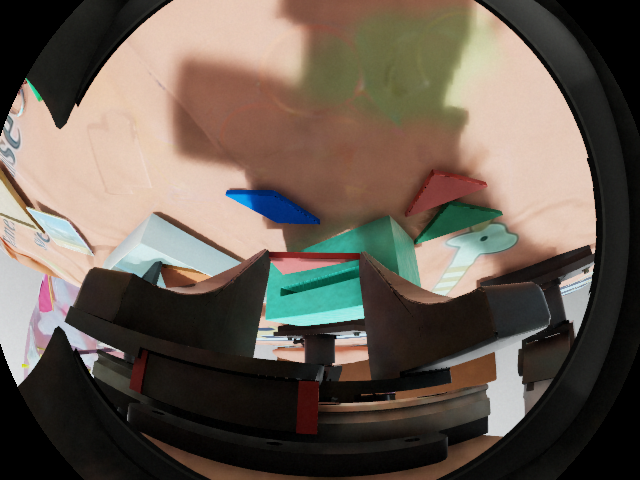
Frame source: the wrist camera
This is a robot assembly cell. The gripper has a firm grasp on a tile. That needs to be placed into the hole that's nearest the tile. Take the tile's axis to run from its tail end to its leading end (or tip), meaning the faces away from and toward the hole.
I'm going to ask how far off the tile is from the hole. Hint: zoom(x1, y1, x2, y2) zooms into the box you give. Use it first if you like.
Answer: zoom(230, 180, 410, 360)
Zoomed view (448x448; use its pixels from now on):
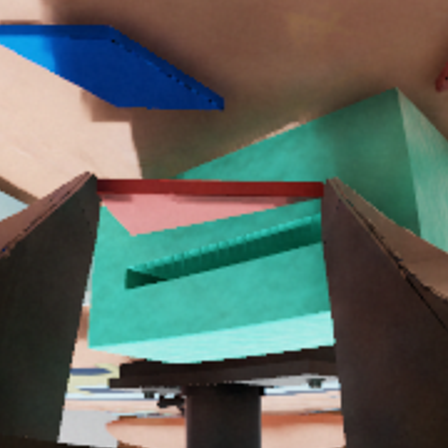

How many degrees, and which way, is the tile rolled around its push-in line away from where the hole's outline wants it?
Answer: 7° clockwise.

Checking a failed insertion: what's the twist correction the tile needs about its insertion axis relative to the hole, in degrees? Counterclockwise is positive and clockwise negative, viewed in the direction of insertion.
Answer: 7°

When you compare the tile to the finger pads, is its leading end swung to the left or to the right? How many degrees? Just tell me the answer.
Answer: Right, 45°

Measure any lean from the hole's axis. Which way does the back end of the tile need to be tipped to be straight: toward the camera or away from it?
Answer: The back end needs to be tipped toward the camera.

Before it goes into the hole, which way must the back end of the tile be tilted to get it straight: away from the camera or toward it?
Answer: The back end must be tilted 2° toward the camera.

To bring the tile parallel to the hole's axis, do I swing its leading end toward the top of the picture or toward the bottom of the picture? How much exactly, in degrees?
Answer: Down, 7°

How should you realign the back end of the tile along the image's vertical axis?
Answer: Tilt it up

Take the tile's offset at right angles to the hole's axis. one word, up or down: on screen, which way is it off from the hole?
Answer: up

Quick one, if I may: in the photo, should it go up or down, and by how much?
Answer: Down, 12 mm

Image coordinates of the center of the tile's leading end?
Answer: (213, 213)

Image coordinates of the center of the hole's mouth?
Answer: (217, 256)

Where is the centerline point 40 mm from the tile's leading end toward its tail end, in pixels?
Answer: (103, 187)

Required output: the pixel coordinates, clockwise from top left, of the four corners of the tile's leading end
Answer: (133, 224), (323, 182), (324, 197), (133, 235)

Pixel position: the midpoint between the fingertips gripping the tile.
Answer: (208, 169)

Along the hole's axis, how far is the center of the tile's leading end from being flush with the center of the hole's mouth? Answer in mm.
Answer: 8 mm

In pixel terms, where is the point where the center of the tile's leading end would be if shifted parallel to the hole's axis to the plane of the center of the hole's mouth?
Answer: (229, 220)

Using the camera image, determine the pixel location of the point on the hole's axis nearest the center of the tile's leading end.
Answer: (199, 250)
